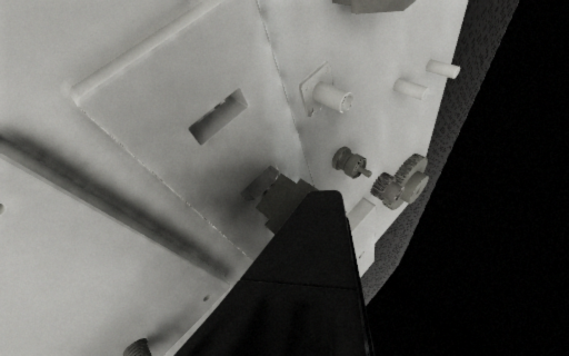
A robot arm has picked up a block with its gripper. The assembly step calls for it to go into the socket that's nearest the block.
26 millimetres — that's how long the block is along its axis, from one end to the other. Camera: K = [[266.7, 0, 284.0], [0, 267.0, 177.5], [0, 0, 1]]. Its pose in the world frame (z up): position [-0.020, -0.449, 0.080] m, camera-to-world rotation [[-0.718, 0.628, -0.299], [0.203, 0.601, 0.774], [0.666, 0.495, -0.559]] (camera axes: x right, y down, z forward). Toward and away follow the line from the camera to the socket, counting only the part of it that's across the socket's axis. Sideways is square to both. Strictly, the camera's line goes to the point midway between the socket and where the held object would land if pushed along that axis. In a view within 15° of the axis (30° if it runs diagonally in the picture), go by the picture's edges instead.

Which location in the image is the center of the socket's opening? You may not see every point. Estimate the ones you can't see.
(261, 184)
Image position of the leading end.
(273, 194)
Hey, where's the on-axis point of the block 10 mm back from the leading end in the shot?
(290, 207)
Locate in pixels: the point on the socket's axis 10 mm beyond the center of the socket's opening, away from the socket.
(277, 197)
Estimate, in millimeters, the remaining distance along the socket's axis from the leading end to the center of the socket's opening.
7.9 mm
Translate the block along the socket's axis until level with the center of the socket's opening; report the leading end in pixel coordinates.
(261, 183)
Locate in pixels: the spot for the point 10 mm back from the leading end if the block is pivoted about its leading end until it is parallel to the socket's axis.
(290, 208)
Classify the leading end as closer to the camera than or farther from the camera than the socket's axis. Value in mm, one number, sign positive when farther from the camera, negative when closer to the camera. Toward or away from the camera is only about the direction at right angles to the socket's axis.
-0.4
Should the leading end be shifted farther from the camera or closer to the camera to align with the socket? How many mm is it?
0.4 mm farther
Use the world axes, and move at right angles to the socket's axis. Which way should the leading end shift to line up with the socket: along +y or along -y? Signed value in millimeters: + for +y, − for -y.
0.4
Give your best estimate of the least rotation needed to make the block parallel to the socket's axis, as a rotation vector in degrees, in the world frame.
[-5, 0, 0]
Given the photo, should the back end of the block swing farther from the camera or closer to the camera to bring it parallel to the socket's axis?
Farther
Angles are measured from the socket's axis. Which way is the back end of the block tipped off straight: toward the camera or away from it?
The back end is tipped toward the camera.
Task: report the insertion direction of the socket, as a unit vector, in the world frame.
[0.00, 0.00, -1.00]
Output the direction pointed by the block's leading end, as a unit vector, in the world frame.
[0.00, 0.08, -1.00]
